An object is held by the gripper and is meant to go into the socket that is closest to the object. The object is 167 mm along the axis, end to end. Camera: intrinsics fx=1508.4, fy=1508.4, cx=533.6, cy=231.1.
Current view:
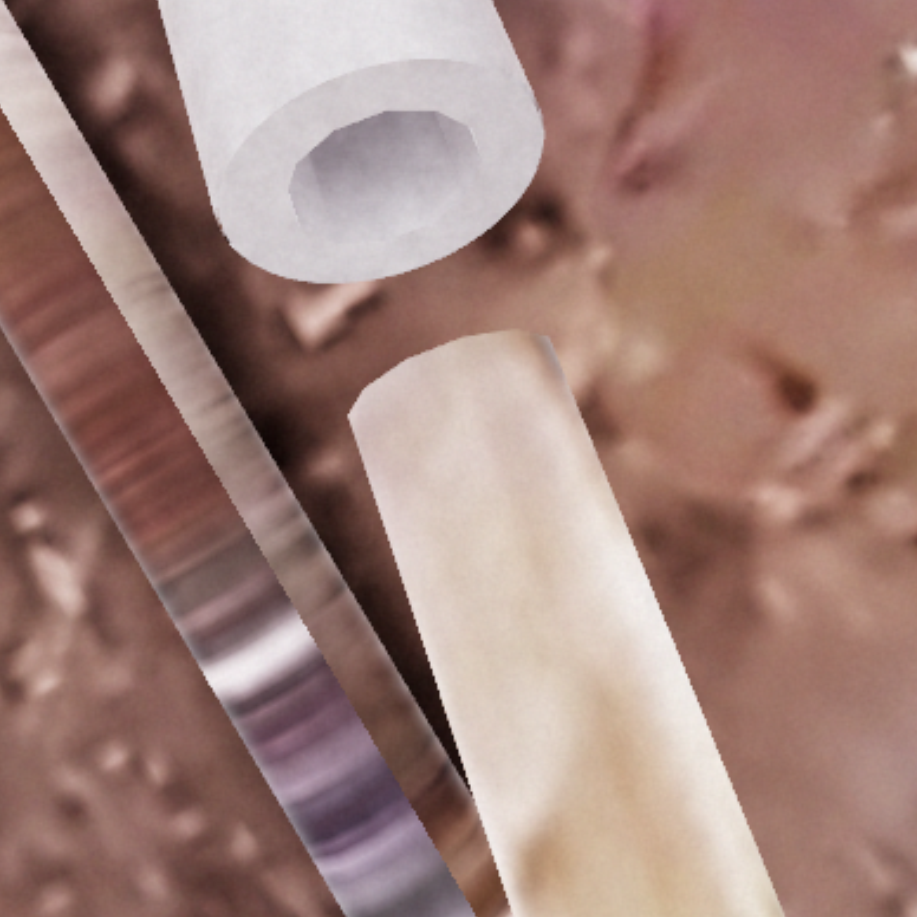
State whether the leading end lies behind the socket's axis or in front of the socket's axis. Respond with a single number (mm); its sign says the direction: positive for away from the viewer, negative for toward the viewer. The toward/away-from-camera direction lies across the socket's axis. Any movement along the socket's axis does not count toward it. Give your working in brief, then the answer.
Leading end at (453, 385), socket at (385, 179)
Gap along the axis ≈ 26.8 mm
Pushed straight in, it lands at (371, 151)
Its miss has a component of 30.7 px toward the viewer
Scale that way ≈ 6.52 px/mm
Offset = 30.7 / 6.52 = 4.7 mm
Final answer: -4.7
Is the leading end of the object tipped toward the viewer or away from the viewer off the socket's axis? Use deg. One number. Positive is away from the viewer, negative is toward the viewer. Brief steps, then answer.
Leading end at (453, 385)
30 mm back along its center line: (581, 732)
If it were straight, that would be at (572, 721)
The difference has a component of 17.1 px away from the viewer
At about 4.0 px/mm, that's 17.1 / 4.0 = 4.3 mm
Its tail end leans asin(4.3 / 30) = 8° that way, so its leading end points toward the viewer
Final answer: -8
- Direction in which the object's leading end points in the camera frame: [-0.35, -0.83, 0.44]
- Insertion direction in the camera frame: [-0.32, -0.76, 0.56]
